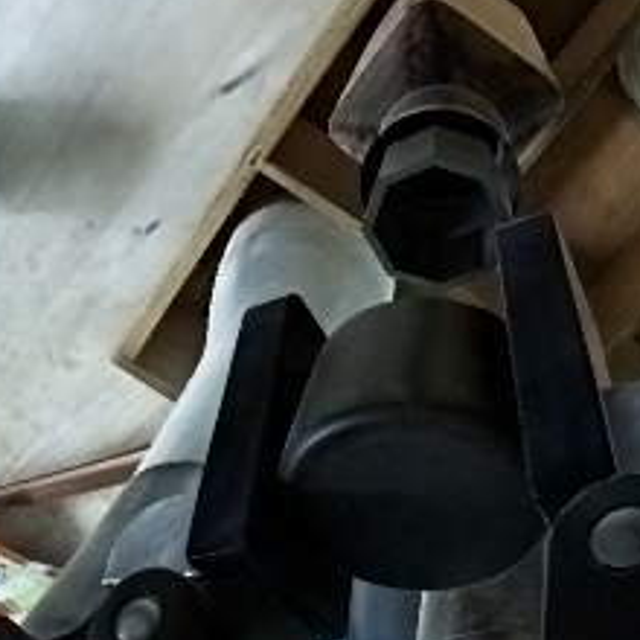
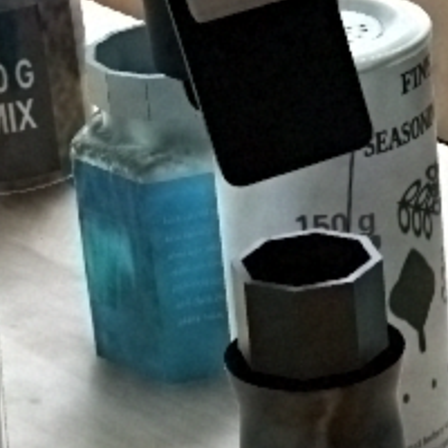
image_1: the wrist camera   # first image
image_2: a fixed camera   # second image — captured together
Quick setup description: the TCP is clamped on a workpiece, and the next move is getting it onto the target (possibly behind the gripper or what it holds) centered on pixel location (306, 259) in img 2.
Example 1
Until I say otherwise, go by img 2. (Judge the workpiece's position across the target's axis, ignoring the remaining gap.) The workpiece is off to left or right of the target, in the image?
Left

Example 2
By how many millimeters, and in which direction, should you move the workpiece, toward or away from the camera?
1.4 mm toward the camera

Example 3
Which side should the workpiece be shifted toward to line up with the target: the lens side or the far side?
the lens side

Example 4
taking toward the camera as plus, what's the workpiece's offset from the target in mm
-1.4 mm
